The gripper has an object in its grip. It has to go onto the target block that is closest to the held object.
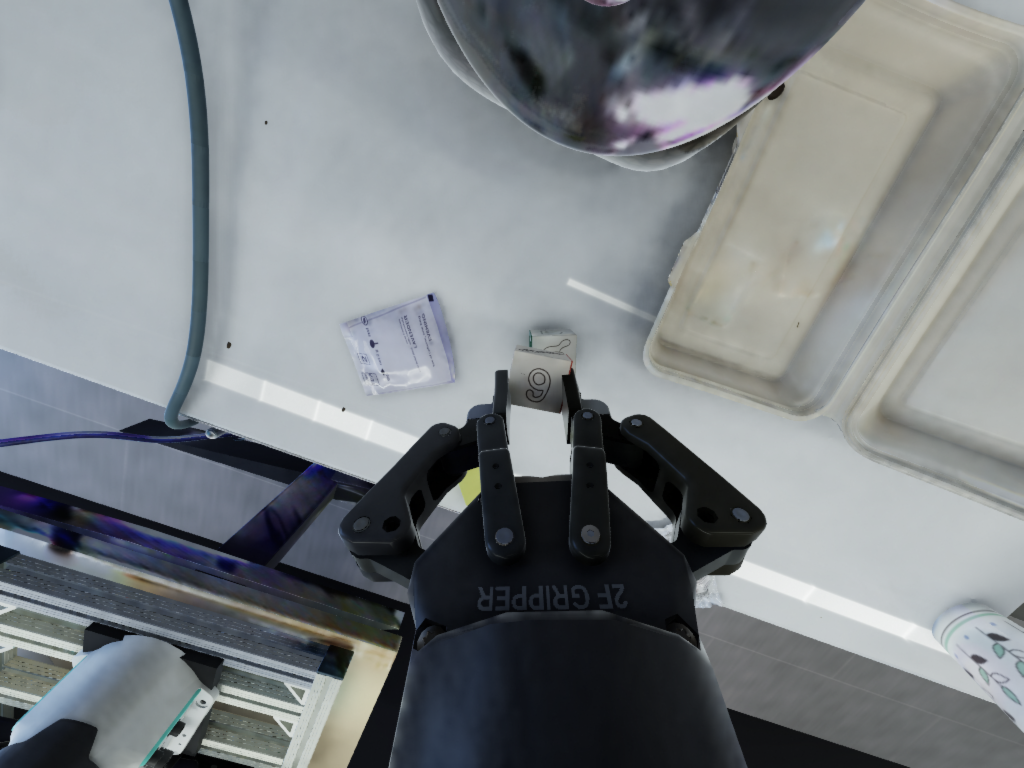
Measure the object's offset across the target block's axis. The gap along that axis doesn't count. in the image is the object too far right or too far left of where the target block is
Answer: too far left
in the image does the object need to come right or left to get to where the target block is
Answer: right
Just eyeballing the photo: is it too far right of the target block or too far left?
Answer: It's too far left.
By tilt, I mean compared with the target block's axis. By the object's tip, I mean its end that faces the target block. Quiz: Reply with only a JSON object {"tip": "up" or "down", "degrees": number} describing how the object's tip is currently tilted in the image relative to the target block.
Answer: {"tip": "down", "degrees": 6}
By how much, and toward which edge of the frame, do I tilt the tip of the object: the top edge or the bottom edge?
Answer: 6° toward the top edge
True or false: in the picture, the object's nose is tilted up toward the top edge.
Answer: False
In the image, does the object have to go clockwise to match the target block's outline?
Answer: No.
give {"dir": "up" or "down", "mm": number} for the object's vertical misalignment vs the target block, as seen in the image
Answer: {"dir": "down", "mm": 2.1}
